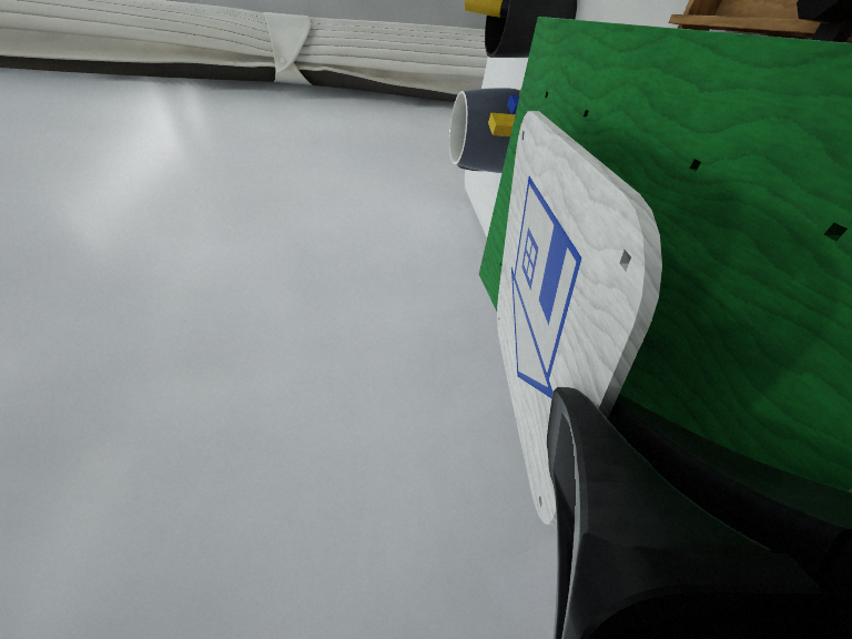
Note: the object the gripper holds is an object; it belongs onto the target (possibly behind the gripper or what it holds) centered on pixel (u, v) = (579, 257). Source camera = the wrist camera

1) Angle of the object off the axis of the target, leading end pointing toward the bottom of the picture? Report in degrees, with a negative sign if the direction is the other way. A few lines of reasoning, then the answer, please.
Leading end at (539, 304)
10 mm back along its center line: (515, 304)
If it were straight, that would be at (517, 304)
The difference has a component of 0.2 px toward the bottom of the picture
At about 2.39 px/mm, that's 0.2 / 2.39 = 0.1 mm
Its back end leans asin(0.1 / 10) = 1° that way, so its leading end points toward the top of the picture
=> -1
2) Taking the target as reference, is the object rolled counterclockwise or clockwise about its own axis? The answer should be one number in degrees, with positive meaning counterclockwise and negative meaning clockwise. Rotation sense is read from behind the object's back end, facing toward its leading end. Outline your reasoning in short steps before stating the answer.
Across its leading end, its midline runs from (518, 402) to (573, 139)
Matched to the target, that would run from (518, 400) to (575, 141)
So it's rolled about 2° counterclockwise
=> 2
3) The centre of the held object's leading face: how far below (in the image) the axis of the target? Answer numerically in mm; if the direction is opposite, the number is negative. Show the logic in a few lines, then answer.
Leading end at (539, 304), target at (579, 257)
Gap along the axis ≈ 27.3 mm
Pushed straight on, it lands at (597, 303)
Its miss has a component of 46.2 px toward the bottom of the picture
Scale that way ≈ 2.24 px/mm
Offset = 46.2 / 2.24 = 20.6 mm
=> 20.6
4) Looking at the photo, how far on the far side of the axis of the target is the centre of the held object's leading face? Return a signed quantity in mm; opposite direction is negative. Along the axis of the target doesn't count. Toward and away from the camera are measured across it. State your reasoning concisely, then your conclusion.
Leading end at (539, 304), target at (579, 257)
Gap along the axis ≈ 27.3 mm
Pushed straight on, it lands at (597, 303)
Its miss has a component of 20.2 px to the near side
Scale that way ≈ 1.36 px/mm
Offset = 20.2 / 1.36 = 14.9 mm
=> -14.9
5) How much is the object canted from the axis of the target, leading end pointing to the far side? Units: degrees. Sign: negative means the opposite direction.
-12
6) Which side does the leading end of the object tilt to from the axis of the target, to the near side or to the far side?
near side
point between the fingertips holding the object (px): (578, 410)
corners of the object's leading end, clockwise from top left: (529, 103), (691, 235), (551, 543), (500, 322)
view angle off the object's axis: 74 degrees
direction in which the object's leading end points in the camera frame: [1.00, -0.01, -0.02]
